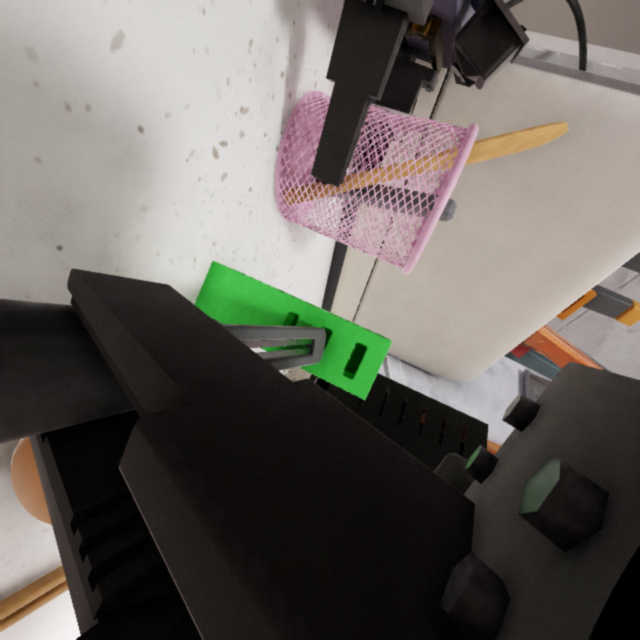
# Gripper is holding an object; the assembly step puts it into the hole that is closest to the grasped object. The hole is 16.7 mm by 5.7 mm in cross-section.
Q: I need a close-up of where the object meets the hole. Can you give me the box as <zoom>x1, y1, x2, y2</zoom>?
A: <zoom>210, 250, 370, 410</zoom>
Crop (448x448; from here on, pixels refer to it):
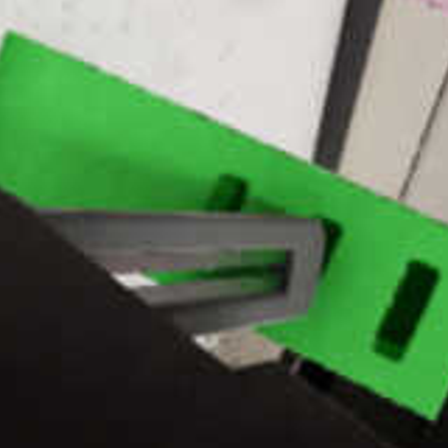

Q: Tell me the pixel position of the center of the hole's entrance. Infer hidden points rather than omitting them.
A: [308, 264]

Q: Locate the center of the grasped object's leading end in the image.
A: [309, 265]

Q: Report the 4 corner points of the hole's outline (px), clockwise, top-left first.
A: [313, 211], [345, 226], [303, 317], [273, 303]

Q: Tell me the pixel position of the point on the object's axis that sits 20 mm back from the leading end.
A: [238, 271]

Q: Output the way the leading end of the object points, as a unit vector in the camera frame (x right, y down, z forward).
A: [0.50, 0.04, 0.86]

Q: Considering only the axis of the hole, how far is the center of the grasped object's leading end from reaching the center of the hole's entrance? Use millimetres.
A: Can't tell exactly from nearly end-on: probably 0 to 13 mm. A side view would help.

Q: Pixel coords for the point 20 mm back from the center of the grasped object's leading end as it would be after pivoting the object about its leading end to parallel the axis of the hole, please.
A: [283, 276]

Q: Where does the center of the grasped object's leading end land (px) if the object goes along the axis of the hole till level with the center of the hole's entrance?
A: [310, 265]

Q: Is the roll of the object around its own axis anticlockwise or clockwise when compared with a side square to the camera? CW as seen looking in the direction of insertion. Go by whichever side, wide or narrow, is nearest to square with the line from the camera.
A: clockwise

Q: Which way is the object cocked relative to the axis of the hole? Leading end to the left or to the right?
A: right

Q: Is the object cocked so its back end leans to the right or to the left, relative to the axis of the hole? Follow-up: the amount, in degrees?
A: left, 20°

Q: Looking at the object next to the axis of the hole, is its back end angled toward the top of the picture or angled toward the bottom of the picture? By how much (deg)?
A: up, 1°

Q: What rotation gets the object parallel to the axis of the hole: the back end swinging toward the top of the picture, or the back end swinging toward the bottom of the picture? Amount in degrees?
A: down, 1°

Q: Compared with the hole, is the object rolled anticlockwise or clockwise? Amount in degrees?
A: anticlockwise, 14°

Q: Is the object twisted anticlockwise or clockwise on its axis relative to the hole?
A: anticlockwise
